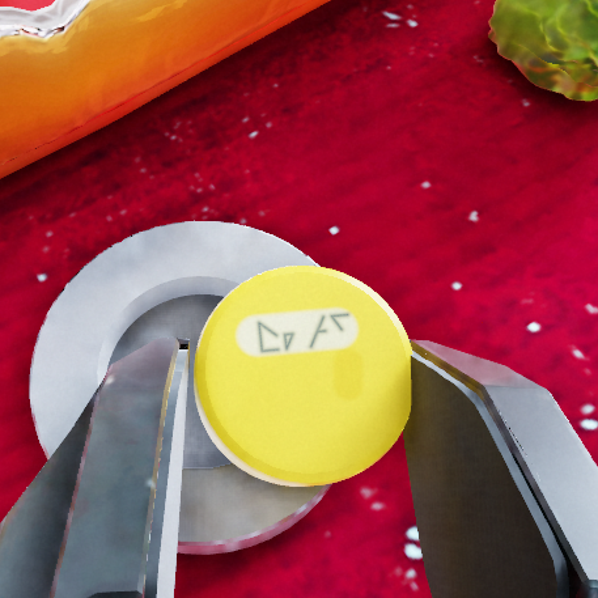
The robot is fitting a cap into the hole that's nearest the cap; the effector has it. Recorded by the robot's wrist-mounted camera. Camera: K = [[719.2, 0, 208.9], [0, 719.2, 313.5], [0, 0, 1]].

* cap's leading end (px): x=296, y=381
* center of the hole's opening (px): x=198, y=367
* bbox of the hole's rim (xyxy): [98, 276, 299, 468]
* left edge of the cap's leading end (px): x=194, y=377
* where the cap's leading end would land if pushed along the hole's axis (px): x=294, y=387
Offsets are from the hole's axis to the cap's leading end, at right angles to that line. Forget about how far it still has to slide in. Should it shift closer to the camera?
No
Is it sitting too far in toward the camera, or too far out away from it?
Too far in toward the camera
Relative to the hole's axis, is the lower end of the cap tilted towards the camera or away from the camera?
away
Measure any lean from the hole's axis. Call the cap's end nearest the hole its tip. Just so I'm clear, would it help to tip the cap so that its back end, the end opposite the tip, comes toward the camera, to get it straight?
No
